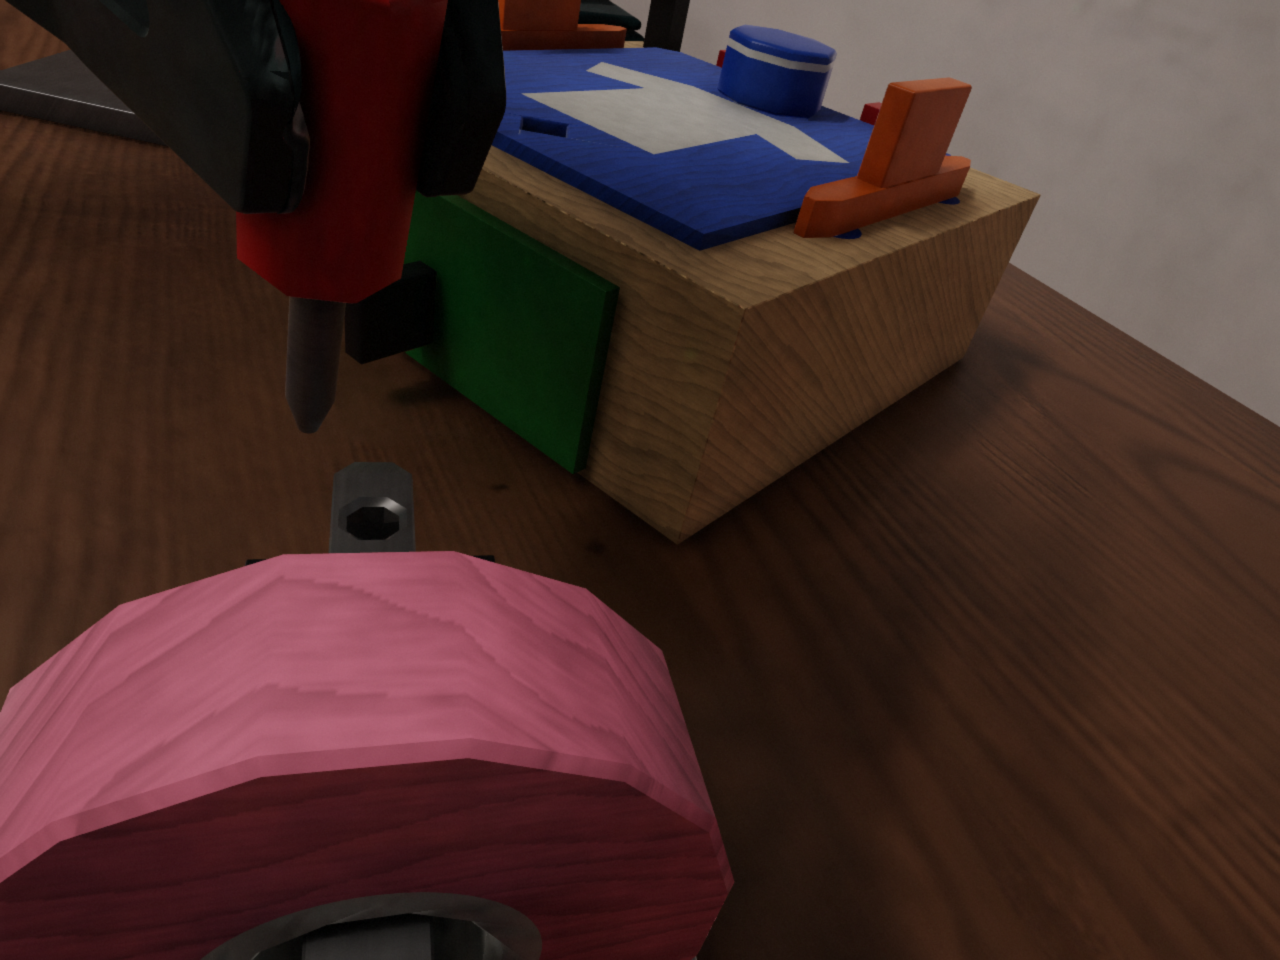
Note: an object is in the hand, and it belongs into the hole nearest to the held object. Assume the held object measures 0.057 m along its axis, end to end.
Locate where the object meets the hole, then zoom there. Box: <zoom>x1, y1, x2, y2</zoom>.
<zoom>110, 150, 630, 670</zoom>
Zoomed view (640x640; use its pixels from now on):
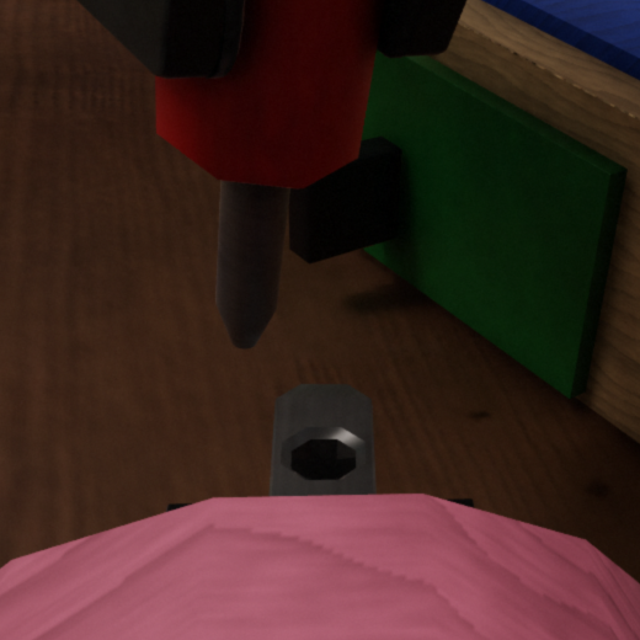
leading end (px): (243, 341)
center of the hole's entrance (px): (323, 452)
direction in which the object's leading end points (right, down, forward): [-0.34, 0.59, 0.73]
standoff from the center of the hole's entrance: 15.4 mm
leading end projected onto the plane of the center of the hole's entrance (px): (250, 456)
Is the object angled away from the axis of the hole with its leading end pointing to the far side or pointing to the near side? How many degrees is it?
15° to the far side
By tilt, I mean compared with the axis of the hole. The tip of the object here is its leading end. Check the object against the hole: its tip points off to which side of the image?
Left
